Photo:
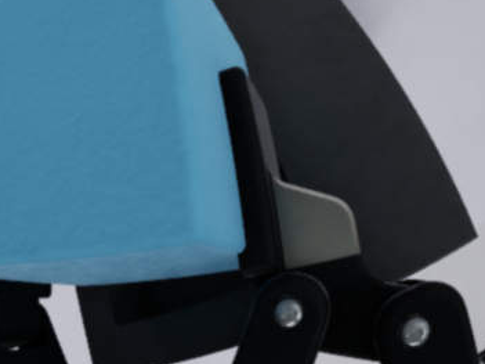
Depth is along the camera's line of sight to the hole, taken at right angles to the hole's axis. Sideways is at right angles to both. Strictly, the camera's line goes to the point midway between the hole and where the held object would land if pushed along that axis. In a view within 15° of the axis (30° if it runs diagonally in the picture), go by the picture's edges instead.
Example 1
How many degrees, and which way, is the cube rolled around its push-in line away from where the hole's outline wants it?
12° clockwise.

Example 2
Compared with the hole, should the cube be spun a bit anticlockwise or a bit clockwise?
anticlockwise

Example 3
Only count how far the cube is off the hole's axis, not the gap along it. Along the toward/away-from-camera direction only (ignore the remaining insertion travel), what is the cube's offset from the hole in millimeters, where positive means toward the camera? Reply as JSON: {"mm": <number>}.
{"mm": -3.7}

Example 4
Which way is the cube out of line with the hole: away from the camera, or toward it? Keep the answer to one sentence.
It is out of line away from the camera.

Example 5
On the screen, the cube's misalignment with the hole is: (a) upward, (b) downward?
(a) upward

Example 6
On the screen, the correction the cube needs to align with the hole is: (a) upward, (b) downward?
(b) downward

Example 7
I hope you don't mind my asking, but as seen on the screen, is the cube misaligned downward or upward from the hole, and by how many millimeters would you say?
Upward, 4.1 mm
